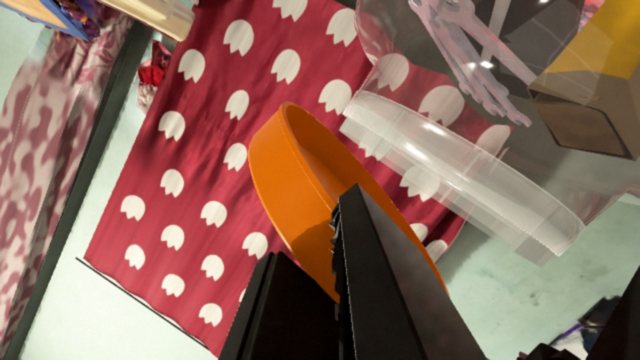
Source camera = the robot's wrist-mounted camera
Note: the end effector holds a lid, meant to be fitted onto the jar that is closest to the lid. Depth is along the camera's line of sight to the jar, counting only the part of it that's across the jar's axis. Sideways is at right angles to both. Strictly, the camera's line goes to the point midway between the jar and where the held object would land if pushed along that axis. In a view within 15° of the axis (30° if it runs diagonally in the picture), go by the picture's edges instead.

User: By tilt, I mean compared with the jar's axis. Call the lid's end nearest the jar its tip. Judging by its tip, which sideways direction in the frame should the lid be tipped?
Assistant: Left

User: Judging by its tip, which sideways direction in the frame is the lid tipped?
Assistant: Right

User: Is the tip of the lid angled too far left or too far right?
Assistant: Too far right

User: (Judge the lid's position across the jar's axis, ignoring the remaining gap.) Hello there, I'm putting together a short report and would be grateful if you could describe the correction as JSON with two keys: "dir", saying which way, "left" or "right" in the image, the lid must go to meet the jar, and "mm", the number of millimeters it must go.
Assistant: {"dir": "right", "mm": 20}
